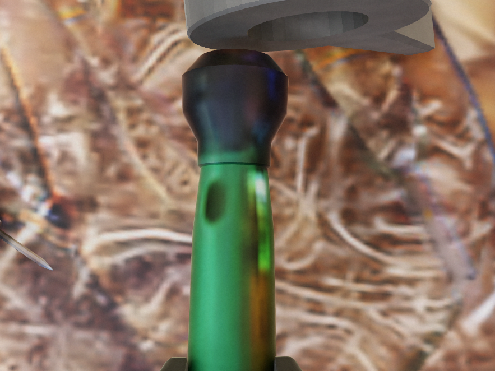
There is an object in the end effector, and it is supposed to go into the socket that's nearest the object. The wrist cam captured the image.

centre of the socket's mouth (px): x=307, y=27
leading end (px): x=235, y=59
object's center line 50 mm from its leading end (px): x=232, y=342
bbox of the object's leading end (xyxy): [191, 46, 278, 70]
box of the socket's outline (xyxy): [246, 11, 369, 41]
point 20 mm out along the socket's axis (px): x=318, y=137
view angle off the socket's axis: 78°
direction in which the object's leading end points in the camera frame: [0.01, -0.99, 0.13]
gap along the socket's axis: 4 mm
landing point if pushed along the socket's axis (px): x=233, y=35
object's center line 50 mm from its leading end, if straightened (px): x=262, y=334
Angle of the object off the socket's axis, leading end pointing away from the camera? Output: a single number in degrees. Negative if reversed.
7
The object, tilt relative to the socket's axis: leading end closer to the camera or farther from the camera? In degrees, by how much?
farther, 7°
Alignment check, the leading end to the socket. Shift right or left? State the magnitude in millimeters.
right, 14 mm
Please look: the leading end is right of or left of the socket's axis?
left
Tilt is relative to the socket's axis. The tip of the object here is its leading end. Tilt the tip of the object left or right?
Left
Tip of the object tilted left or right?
Right
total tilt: 9°
